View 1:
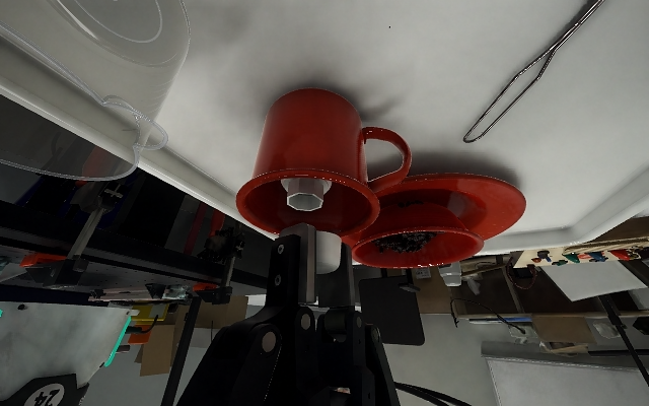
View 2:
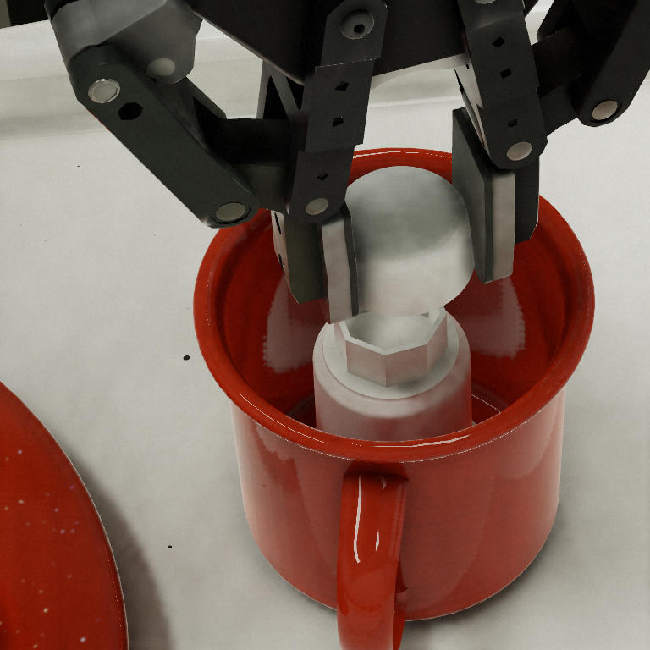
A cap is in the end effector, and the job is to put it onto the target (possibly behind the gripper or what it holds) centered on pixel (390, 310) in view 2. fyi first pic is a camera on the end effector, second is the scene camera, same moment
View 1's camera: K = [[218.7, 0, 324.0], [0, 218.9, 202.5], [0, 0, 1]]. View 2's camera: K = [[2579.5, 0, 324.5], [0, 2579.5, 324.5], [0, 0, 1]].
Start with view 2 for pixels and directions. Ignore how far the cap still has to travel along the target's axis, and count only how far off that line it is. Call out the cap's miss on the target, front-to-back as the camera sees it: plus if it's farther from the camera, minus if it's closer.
-10.1 mm
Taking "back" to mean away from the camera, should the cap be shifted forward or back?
back
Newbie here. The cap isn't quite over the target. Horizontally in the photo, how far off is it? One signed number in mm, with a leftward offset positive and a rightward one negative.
-3.0 mm
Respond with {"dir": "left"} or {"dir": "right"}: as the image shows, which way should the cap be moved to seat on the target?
{"dir": "left"}
